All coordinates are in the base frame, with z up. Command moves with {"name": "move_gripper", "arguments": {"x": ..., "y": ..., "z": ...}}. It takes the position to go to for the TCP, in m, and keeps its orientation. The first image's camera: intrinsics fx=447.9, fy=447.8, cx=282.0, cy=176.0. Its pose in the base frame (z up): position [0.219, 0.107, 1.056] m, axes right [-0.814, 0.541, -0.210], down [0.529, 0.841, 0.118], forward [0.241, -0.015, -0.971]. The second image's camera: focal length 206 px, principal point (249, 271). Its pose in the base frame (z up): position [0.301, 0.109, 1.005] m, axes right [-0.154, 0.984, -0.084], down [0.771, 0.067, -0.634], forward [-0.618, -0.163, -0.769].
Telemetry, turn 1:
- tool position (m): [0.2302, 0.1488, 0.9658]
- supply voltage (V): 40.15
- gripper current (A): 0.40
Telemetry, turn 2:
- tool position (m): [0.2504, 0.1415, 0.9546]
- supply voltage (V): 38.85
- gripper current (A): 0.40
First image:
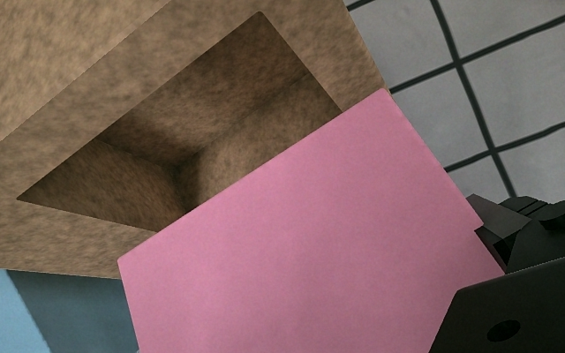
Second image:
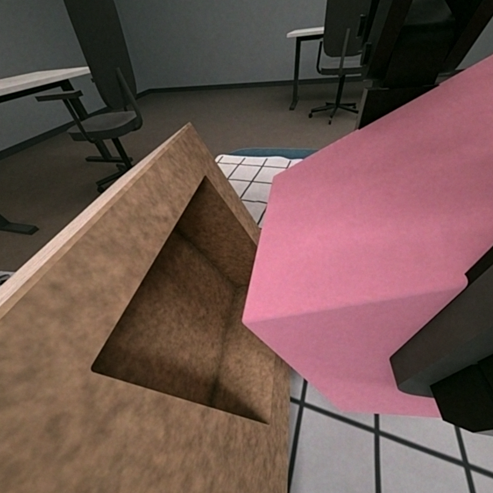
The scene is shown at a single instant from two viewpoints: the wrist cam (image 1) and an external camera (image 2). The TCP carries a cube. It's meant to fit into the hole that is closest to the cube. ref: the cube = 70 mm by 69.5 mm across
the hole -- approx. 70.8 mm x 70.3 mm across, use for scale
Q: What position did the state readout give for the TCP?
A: [0.2504, 0.1415, 0.9546]

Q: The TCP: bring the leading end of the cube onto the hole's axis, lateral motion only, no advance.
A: {"name": "move_gripper", "arguments": {"x": 0.2604, "y": 0.1353, "z": 0.9672}}

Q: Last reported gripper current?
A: 0.40 A
